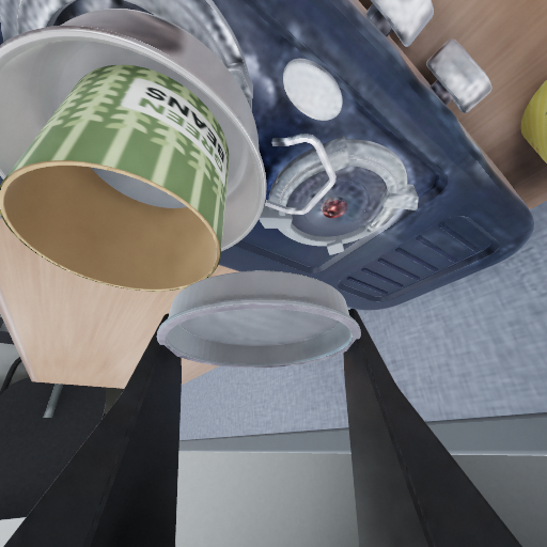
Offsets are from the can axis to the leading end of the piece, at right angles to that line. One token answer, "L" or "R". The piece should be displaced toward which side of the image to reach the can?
L
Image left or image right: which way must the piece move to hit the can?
Image left
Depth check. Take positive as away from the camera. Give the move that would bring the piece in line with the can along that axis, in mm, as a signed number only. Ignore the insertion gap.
-2.4
